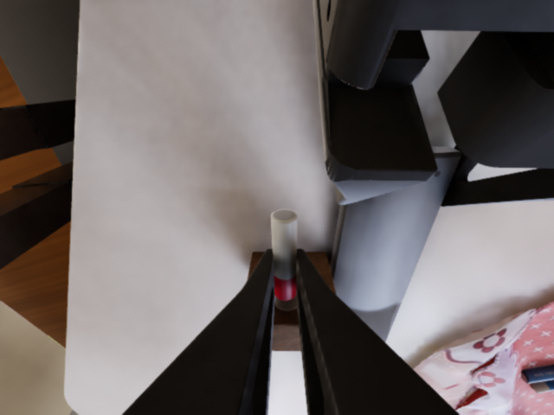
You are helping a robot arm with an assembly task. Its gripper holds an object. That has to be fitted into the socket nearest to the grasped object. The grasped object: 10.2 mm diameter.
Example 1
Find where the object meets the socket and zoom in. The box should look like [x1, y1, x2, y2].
[220, 210, 340, 330]
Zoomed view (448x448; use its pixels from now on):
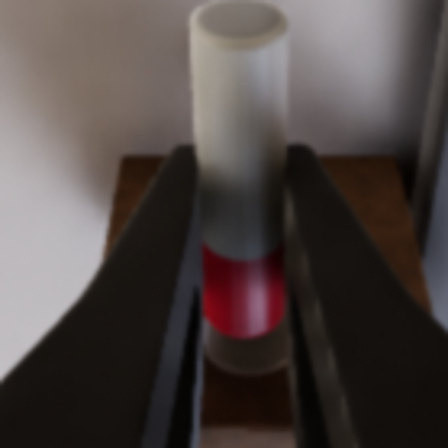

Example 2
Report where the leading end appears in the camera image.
(244, 313)

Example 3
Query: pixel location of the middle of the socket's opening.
(249, 329)

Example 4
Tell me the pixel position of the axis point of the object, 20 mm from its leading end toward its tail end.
(242, 194)

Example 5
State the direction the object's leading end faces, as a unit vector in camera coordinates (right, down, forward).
[0.03, 0.87, 0.49]

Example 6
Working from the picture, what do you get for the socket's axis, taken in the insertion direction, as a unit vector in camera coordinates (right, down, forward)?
[0.03, 0.88, 0.48]

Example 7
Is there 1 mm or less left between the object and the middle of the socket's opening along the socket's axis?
No

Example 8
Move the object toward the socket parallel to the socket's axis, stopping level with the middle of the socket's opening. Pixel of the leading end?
(244, 339)

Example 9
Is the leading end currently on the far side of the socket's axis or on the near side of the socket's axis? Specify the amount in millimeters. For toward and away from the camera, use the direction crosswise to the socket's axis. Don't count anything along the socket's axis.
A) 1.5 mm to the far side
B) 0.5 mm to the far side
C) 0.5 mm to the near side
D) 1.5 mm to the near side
D

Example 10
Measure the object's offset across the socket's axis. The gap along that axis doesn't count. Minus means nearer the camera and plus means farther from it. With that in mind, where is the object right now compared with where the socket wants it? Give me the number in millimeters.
-1.5 mm

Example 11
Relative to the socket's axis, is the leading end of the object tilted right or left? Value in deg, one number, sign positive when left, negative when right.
-0.2
